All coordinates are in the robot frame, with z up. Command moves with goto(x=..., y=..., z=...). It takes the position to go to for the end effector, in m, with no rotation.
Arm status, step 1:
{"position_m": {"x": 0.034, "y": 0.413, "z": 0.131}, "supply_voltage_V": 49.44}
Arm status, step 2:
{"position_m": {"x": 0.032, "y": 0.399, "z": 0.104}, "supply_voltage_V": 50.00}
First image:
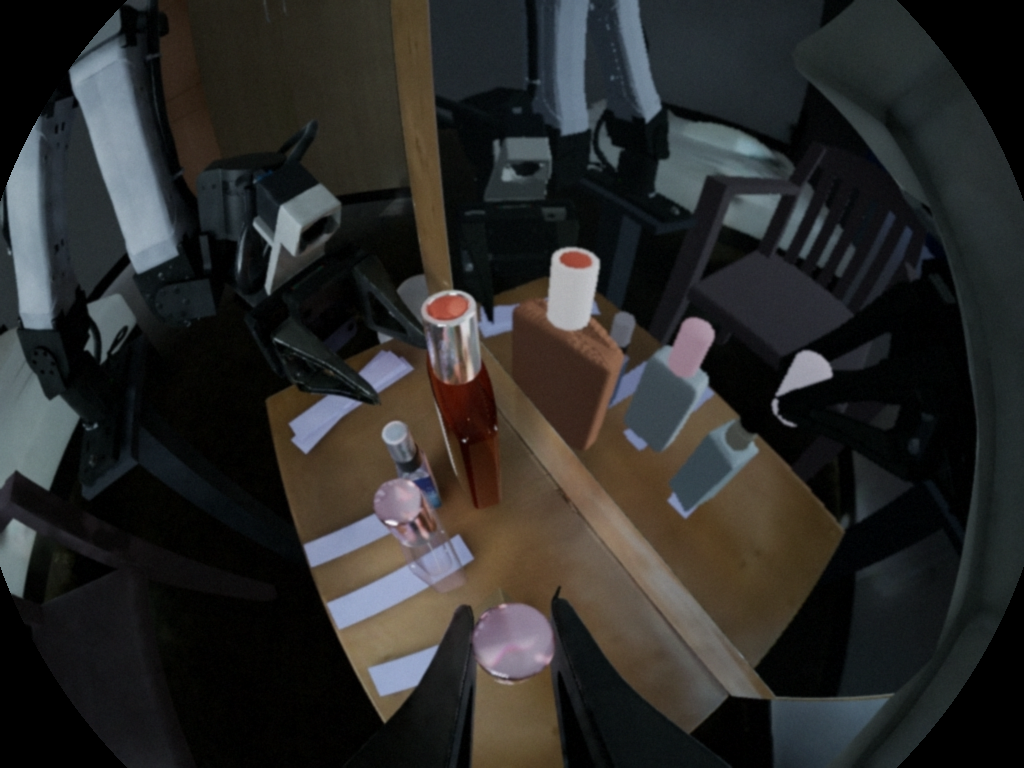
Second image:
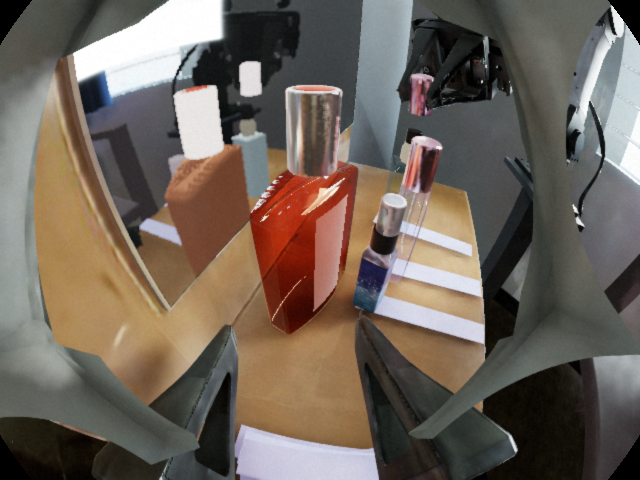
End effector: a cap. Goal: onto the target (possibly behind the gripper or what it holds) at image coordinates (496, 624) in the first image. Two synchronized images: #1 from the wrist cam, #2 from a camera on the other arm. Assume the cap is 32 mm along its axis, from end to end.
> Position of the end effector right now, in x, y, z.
{"x": 0.032, "y": 0.399, "z": 0.104}

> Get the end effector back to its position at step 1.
goto(x=0.034, y=0.413, z=0.131)

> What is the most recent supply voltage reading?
50.00 V

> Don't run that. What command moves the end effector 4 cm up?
goto(x=0.032, y=0.399, z=0.144)
